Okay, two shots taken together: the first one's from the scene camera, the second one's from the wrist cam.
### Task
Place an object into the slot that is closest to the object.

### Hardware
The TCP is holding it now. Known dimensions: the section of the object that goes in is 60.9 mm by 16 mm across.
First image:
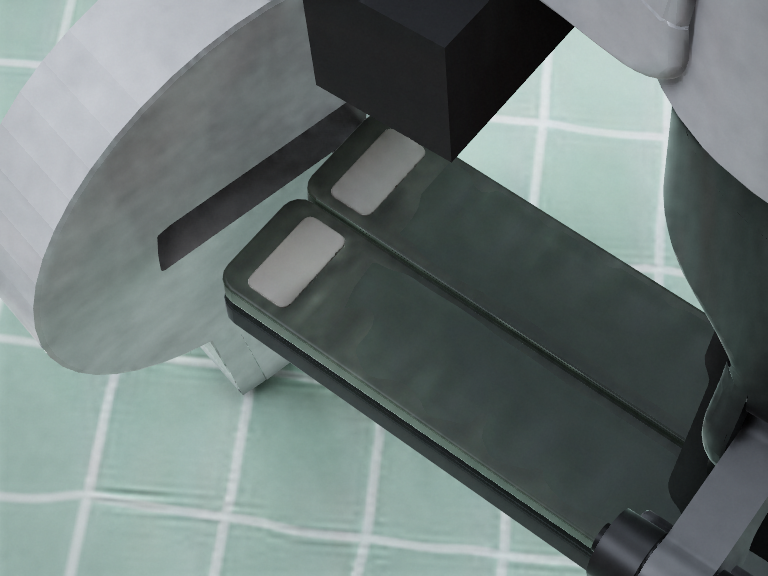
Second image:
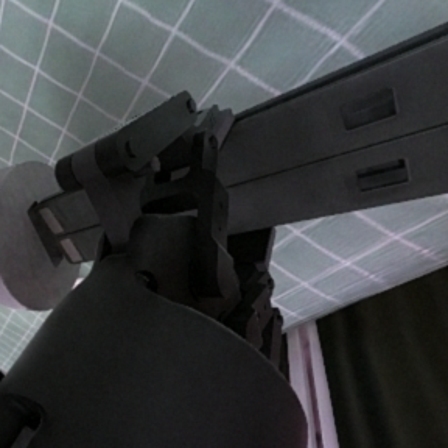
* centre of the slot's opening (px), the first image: (264, 179)
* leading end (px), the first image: (298, 206)
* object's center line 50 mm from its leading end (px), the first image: (471, 321)
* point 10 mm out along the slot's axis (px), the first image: (291, 208)
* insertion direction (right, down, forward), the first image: [-0.65, -0.68, 0.34]
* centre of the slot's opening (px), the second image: (46, 236)
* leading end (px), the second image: (55, 233)
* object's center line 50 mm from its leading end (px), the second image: (103, 219)
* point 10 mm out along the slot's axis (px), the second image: (55, 235)
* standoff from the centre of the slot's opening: 10 mm
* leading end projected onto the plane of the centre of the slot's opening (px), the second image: (45, 234)
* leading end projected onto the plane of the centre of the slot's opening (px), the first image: (270, 176)
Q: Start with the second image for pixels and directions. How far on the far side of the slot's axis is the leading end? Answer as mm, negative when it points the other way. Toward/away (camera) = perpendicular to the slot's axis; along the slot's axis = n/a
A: -1
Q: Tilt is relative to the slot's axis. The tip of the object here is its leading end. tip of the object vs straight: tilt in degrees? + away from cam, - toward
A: +9°
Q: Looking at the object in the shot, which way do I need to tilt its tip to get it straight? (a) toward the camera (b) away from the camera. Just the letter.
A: a
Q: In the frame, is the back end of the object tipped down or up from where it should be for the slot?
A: up
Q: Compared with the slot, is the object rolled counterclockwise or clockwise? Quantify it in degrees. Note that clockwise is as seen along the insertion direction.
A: clockwise, 1°
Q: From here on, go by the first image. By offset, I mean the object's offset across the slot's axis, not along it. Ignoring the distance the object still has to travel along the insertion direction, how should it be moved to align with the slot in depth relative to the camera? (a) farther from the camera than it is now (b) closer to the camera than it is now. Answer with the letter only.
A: b
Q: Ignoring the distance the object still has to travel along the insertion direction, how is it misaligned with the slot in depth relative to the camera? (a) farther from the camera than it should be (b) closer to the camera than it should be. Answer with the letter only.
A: a
